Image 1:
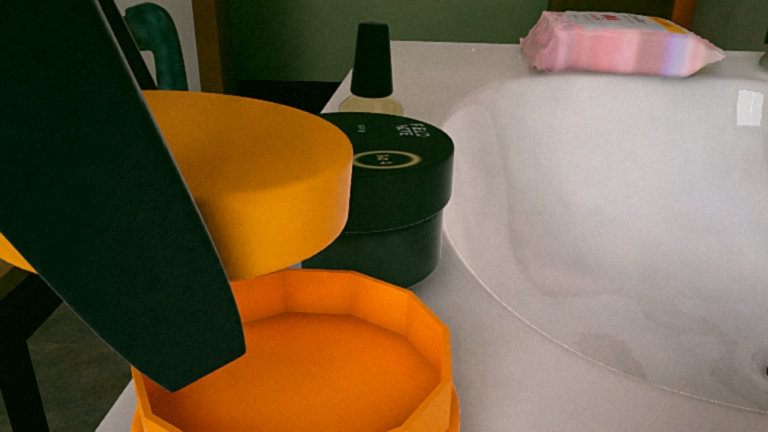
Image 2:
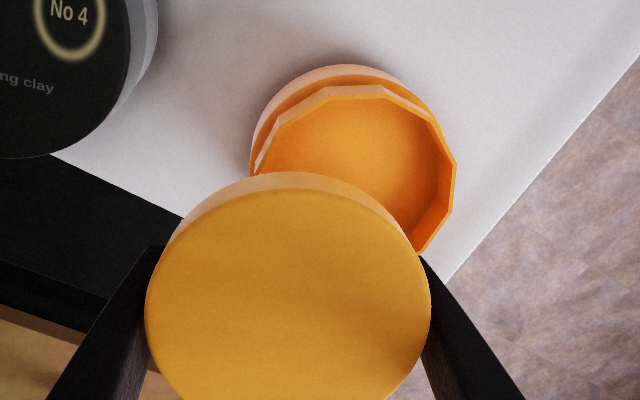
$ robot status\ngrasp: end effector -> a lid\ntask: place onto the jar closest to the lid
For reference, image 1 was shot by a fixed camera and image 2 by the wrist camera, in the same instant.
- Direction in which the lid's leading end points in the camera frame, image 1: [-0.10, 0.92, 0.38]
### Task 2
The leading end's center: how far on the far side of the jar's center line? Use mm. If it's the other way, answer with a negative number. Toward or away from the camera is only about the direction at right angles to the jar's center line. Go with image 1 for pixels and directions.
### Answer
18.5
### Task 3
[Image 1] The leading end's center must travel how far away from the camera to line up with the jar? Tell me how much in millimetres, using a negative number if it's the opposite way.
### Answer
-18.5
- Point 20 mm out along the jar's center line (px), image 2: (366, 223)
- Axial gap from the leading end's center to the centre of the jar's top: 26.3 mm
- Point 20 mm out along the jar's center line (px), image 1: (292, 261)
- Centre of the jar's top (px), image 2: (356, 194)
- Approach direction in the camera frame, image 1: [-0.01, 0.91, 0.42]
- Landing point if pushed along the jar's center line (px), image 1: (187, 310)
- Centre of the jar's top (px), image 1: (297, 344)
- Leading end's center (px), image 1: (173, 205)
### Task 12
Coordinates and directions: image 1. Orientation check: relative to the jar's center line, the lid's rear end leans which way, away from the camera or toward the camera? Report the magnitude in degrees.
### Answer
1° away
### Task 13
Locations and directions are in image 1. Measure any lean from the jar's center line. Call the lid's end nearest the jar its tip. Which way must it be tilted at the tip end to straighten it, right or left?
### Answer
right
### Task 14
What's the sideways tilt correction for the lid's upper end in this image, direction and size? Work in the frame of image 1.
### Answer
Left, 5°
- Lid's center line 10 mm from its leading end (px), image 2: (290, 312)
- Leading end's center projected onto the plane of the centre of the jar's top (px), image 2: (288, 246)
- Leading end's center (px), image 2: (289, 293)
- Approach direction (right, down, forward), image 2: [-0.08, -0.43, 0.90]
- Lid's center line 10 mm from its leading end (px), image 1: (172, 160)
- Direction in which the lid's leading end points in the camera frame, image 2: [-0.08, -0.34, 0.94]
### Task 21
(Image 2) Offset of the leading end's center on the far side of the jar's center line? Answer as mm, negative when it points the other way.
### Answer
14.8
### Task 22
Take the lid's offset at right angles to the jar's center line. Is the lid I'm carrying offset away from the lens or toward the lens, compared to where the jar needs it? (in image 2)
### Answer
It's offset away from the lens.
